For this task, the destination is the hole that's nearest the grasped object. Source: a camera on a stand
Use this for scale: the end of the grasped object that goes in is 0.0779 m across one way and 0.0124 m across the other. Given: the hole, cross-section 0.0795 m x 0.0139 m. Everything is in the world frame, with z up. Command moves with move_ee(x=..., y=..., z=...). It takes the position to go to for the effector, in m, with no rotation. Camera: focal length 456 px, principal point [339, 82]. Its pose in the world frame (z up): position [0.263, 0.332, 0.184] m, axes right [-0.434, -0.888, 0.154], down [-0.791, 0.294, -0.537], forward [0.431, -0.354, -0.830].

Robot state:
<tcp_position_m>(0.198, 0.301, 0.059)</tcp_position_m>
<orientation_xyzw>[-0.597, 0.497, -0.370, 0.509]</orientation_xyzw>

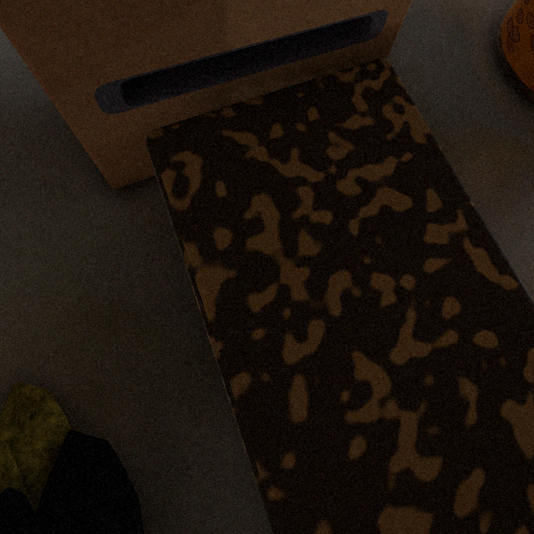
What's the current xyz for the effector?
(0.198, 0.301, 0.059)

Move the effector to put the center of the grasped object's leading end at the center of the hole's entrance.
move_ee(x=0.210, y=0.302, z=0.063)
